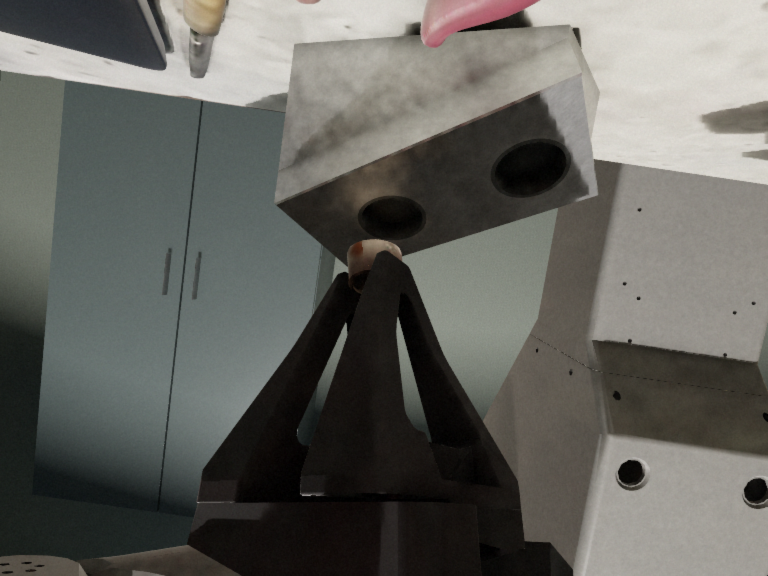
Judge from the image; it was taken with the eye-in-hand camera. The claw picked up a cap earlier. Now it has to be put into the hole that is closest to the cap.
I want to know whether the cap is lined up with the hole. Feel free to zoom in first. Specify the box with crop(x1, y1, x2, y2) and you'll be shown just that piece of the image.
crop(290, 140, 450, 300)
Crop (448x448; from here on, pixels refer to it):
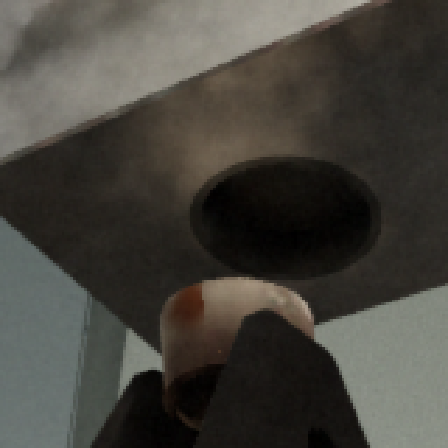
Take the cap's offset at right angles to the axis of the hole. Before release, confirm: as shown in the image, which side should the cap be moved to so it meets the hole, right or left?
Right
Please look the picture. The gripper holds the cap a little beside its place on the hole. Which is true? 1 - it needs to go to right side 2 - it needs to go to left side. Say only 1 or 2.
1
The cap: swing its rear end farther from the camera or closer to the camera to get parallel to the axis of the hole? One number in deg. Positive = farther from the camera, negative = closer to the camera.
-3.9
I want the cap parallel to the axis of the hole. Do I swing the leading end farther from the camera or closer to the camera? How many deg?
farther, 3.9°
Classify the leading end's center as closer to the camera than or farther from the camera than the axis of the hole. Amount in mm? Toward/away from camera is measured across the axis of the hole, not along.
closer, 4.5 mm
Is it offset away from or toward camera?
Toward
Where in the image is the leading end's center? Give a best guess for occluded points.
(237, 317)
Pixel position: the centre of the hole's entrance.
(286, 222)
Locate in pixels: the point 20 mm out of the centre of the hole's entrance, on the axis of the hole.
(292, 342)
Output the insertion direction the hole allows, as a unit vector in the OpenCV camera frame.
[-0.02, -0.87, 0.49]
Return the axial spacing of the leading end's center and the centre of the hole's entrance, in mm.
18.7 mm
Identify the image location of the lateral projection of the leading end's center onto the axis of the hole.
(291, 334)
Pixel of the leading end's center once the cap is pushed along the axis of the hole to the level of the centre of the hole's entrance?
(235, 203)
